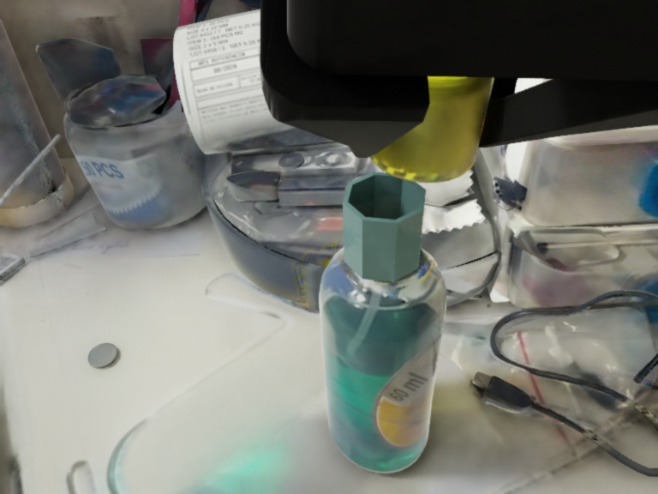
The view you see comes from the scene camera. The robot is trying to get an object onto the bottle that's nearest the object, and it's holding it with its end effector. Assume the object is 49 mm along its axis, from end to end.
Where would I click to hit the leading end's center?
(419, 152)
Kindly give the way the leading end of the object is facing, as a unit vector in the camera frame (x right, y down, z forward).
[-0.03, 0.75, 0.66]
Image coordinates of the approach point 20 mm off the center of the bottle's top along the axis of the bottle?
(387, 133)
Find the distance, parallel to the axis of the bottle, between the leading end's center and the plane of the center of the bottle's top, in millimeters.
13.9 mm
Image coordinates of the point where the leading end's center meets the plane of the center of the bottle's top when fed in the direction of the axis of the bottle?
(415, 195)
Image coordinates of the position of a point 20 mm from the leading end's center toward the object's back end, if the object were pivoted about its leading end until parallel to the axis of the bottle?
(425, 81)
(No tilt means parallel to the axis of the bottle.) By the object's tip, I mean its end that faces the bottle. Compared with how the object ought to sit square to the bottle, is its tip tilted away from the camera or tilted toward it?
Toward it
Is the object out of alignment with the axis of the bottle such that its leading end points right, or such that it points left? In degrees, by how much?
Left, 4°
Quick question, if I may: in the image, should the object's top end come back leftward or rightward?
It should come back 4° leftward.
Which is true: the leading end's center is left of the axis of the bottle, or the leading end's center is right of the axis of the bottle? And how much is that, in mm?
Right, 8.5 mm
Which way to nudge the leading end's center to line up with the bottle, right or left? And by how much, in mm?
Left, 8.5 mm
